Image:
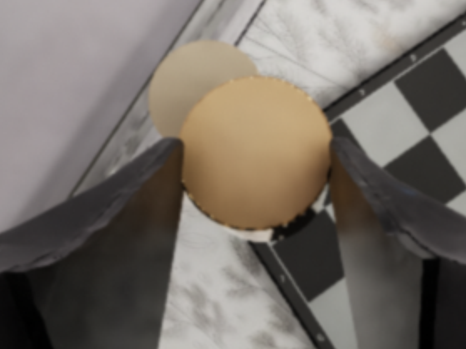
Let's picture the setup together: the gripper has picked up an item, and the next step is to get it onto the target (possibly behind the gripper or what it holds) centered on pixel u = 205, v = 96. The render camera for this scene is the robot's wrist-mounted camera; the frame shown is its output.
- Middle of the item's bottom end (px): [264, 174]
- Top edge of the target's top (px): [207, 38]
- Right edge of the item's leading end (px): [328, 174]
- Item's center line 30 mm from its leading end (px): [256, 153]
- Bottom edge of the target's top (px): [204, 156]
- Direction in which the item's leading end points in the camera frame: [0.04, 0.39, 0.92]
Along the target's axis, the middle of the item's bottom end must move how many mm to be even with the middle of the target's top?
Unclear from nearly end-on: about 10 to 31 mm. A look from the side would help.
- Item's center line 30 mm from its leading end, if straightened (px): [260, 181]
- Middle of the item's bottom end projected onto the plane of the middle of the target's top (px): [266, 172]
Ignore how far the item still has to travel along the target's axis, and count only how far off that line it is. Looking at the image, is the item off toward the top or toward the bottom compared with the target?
It's off toward the bottom of the image.
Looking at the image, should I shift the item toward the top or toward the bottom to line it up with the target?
Shift it toward the top of the image.
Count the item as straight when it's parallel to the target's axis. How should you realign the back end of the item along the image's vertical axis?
Tilt it down
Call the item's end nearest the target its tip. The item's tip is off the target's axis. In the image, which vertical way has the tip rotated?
Down
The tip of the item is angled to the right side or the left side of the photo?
It is angled to the right side.
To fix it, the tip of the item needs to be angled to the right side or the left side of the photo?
It needs to be angled to the left side.
